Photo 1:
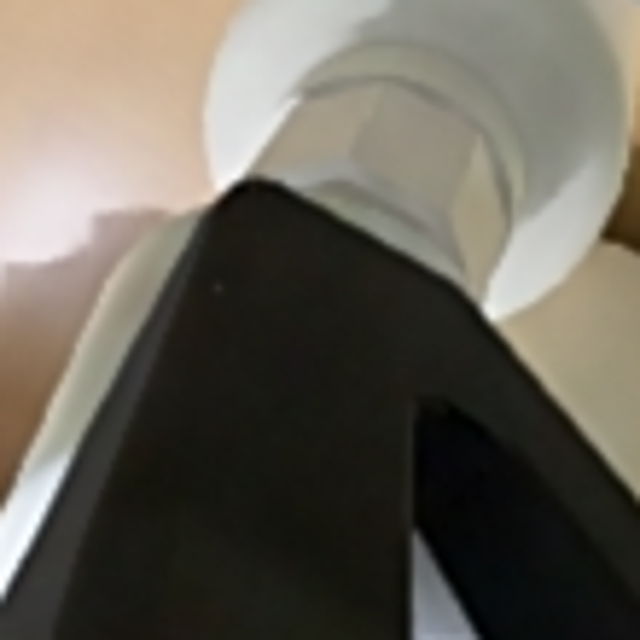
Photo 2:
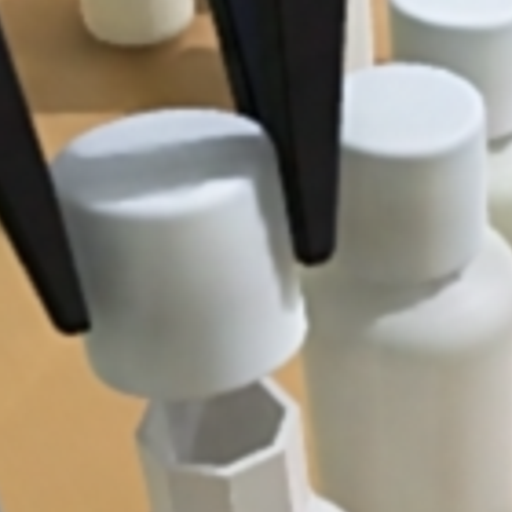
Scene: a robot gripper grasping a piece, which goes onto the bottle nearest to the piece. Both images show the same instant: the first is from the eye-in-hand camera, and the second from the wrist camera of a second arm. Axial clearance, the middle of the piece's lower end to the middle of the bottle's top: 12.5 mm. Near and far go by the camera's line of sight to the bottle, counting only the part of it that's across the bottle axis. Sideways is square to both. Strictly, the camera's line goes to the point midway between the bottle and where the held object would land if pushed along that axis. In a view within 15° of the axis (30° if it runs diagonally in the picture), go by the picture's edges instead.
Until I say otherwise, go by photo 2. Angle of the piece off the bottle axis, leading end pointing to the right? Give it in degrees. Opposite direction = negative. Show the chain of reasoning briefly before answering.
Leading end at (197, 341)
20 mm back along its center line: (162, 180)
If it were straight, that would be at (170, 190)
The difference has a component of 6.3 px to the left
At about 9.54 px/mm, that's 6.3 / 9.54 = 0.7 mm
Its back end leans asin(0.7 / 20) = 2° that way, so its leading end points to the right
=> +2

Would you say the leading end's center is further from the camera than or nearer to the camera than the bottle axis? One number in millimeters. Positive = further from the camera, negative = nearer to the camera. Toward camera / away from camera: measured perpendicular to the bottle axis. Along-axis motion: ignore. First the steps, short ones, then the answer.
Photo 2: leading end at (197, 341), bottle at (217, 421)
Photo 1: leading end at (293, 376), bottle at (333, 293)
Let g be the gap along the axis, d the offset away from photo 2's camera, and s the offset to the right in photo 2
s ≈ -0.6 mm
In photo 2 it looks 9.4 mm out along the axis: 0.76 g + 0.65 d = 9.4
In photo 1 it looks 0.1 mm across the axis (right is positive): 0.9 d - 0.44 s = 0.1
Solving: g = 12.5 mm, d = -0.2 mm
=> -0.2

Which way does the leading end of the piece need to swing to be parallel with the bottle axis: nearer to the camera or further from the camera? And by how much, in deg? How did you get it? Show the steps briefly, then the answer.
If it were straight, the piece would be seen about 53° from end-on
It's seen about 60° from end-on
Its back end leans 60 - 53 = 7° further from the camera, so its leading end points nearer to the camera
=> 7° further
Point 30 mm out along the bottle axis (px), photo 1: (204, 553)
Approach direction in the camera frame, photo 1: [0.26, -0.52, 0.81]
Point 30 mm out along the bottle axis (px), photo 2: (179, 208)
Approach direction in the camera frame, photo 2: [0.02, 0.69, 0.73]
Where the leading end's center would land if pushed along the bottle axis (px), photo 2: (212, 423)
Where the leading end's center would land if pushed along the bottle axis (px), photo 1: (338, 286)
